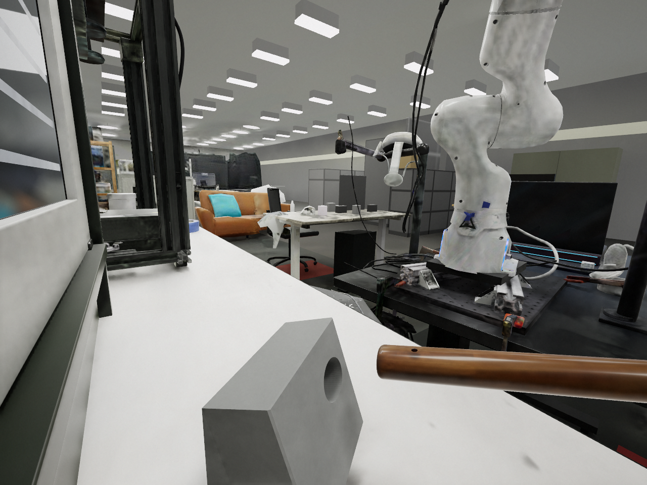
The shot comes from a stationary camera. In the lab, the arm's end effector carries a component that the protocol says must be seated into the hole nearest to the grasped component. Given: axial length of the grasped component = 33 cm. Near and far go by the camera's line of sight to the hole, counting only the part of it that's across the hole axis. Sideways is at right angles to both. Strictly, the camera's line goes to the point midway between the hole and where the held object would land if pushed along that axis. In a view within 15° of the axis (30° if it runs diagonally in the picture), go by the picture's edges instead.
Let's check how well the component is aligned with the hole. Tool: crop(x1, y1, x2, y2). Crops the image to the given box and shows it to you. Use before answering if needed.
crop(270, 245, 510, 485)
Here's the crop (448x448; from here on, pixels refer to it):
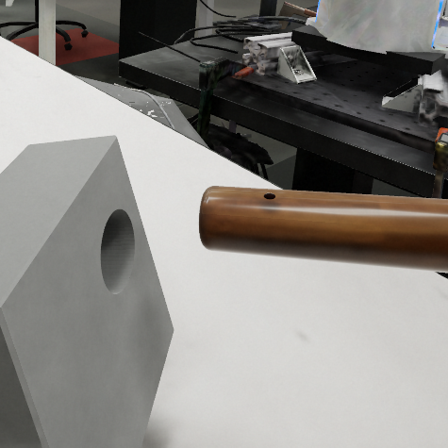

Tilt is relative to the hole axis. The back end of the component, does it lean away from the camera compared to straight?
Yes

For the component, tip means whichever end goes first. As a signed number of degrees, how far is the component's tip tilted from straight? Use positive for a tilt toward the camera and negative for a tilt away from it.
+3.7°

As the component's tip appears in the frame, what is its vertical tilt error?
Tip tilted up

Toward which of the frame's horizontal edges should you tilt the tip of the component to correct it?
Toward the bottom edge

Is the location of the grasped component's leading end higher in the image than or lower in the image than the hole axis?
higher

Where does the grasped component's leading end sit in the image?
(202, 216)

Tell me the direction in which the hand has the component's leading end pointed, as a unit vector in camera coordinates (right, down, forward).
[-0.92, 0.08, 0.38]

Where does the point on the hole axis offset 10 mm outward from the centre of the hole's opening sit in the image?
(156, 249)

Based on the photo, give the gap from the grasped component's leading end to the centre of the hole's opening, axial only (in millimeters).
22.4 mm

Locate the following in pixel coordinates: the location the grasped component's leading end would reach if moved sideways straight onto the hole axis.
(207, 248)

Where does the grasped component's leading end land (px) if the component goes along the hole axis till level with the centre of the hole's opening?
(114, 220)
